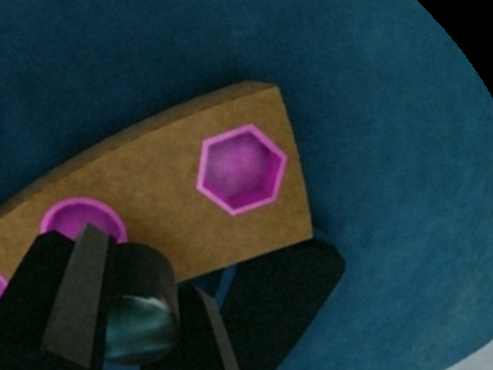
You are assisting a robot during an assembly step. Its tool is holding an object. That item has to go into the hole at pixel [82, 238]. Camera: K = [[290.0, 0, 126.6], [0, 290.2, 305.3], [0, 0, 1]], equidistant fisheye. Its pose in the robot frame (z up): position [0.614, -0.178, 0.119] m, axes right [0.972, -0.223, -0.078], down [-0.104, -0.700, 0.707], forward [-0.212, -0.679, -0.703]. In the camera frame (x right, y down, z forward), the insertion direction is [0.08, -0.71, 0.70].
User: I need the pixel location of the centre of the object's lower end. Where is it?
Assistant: (130, 280)

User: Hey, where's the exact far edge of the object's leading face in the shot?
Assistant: (119, 310)

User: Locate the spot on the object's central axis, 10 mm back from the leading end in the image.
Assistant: (127, 309)

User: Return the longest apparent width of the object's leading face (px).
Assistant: 91

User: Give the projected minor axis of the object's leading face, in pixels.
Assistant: 70

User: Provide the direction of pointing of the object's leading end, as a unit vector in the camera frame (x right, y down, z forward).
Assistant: [0.07, -0.70, 0.71]

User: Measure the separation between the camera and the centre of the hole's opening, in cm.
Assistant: 10.5 cm

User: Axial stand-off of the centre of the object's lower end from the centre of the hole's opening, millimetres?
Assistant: 32.2 mm

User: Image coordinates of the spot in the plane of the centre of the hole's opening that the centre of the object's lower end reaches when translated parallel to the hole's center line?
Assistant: (136, 218)

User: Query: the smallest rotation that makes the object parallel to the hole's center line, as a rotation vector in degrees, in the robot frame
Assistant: [0, -1, 0]

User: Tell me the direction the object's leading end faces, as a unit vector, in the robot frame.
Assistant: [-0.01, -0.01, -1.00]

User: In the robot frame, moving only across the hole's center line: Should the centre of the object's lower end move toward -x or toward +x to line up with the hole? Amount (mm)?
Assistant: 20.6 mm -x

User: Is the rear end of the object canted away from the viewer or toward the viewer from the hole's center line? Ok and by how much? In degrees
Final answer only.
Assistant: 0.5° toward

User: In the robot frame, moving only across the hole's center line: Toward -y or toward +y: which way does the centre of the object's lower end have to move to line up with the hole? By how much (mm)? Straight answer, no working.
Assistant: 3.9 mm -y

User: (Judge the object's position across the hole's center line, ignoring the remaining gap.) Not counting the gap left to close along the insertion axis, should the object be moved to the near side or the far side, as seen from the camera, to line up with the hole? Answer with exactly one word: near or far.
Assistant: far

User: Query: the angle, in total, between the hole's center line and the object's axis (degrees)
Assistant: 0.6
